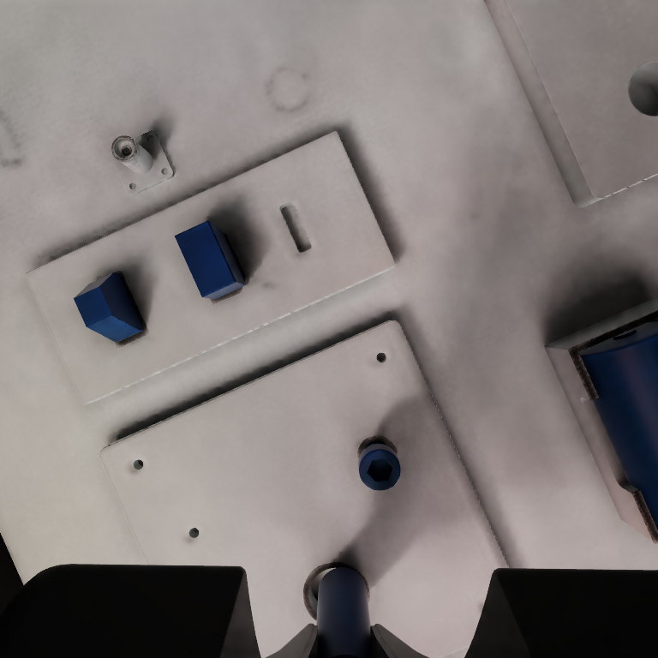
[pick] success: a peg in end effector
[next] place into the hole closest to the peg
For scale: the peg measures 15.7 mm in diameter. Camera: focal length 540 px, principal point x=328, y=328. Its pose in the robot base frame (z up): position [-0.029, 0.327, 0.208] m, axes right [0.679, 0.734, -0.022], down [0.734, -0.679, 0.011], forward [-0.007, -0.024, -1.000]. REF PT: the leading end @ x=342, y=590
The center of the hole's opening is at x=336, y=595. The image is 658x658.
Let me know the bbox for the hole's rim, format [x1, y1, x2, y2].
[309, 567, 364, 622]

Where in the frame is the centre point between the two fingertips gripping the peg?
x=341, y=638

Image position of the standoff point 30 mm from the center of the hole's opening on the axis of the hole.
x=335, y=648

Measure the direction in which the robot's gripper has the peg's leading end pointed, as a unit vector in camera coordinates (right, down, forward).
[0.01, 0.01, 1.00]

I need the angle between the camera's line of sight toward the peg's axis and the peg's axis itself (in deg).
25

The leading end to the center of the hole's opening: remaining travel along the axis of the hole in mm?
4.5 mm

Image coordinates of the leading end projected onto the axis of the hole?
x=336, y=601

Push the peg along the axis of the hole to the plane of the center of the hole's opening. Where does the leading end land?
x=342, y=584

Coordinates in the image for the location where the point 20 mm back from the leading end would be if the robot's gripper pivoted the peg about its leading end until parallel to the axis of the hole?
x=342, y=624

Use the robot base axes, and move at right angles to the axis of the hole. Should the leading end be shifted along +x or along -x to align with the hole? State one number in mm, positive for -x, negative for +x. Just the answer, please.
-1.4

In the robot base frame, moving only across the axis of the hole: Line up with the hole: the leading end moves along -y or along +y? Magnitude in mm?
3.9 mm -y

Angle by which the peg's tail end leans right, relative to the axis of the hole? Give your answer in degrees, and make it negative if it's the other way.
1

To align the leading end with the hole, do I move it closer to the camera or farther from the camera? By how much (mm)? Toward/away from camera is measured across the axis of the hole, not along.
3.7 mm farther

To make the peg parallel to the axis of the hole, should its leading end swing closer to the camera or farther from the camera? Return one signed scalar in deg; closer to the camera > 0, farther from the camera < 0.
1

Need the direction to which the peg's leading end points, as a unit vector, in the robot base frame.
[0.01, -0.03, -1.00]

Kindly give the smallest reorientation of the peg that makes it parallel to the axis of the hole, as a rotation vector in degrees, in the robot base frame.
[1, 0, 0]

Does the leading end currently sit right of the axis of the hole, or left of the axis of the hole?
right
